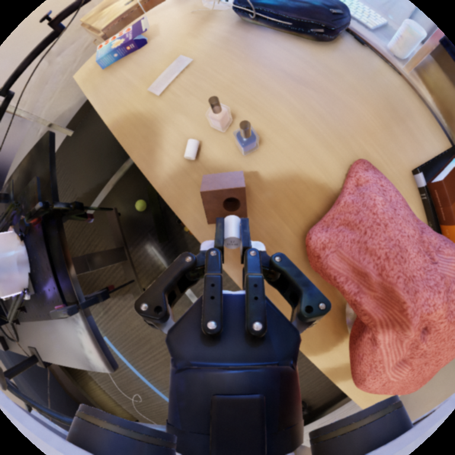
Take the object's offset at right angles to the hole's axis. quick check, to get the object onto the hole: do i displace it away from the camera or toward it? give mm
toward the camera, 6.0 mm

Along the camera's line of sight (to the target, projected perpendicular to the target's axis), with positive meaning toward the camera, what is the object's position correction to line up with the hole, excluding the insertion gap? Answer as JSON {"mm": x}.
{"mm": 6.0}
